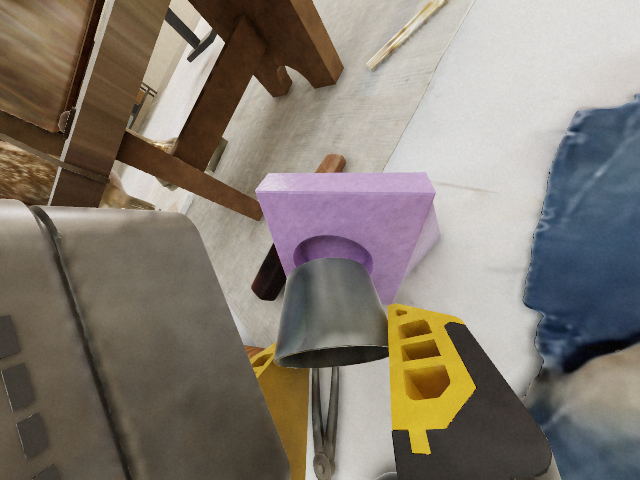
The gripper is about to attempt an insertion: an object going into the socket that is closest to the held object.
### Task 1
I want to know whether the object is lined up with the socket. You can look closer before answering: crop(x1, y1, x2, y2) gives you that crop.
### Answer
crop(200, 140, 470, 410)
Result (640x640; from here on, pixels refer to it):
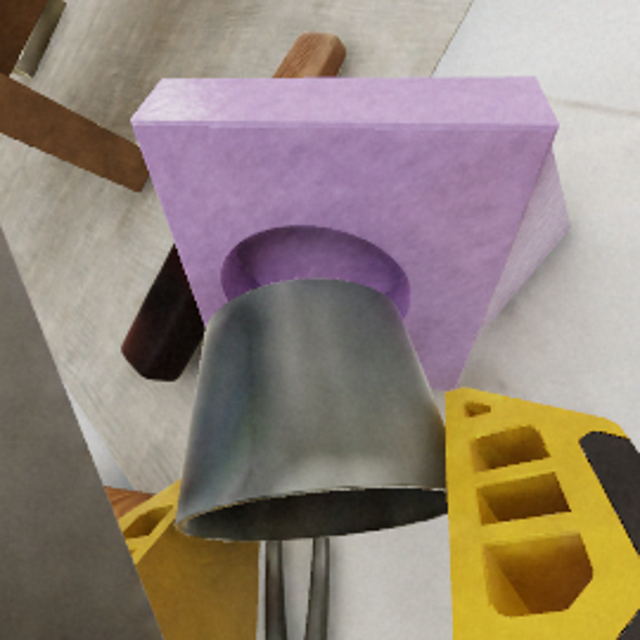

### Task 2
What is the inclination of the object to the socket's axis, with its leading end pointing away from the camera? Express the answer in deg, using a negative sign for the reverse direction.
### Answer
-4

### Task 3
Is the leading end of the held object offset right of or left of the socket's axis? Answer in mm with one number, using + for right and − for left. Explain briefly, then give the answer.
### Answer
Leading end at [302, 329], socket at [313, 294]
Gap along the axis ≈ 17.5 mm
Pushed straight in, it lands at [310, 279]
Its miss has a component of 4.6 px left
Scale that way ≈ 3.34 px/mm
Offset = 4.6 / 3.34 = 1.4 mm
=> -1.4

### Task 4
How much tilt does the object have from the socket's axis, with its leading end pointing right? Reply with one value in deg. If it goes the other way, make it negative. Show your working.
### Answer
Leading end at [302, 329]
30 mm back along its center line: [315, 448]
If it were straight, that would be at [283, 443]
The difference has a component of 32.4 px right
At about 4.52 px/mm, that's 32.4 / 4.52 = 7.2 mm
Its rear end leans asin(7.2 / 30) = 14° that way, so its leading end points left
=> -14

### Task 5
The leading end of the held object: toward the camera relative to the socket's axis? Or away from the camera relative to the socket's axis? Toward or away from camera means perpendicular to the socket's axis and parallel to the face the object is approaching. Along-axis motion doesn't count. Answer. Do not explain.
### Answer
toward
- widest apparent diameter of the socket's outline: 192 px
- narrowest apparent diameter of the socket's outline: 118 px
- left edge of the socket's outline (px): [220, 279]
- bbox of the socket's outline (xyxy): [221, 226, 410, 346]
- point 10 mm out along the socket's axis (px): [308, 321]
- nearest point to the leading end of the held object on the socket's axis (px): [305, 344]
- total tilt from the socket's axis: 14°
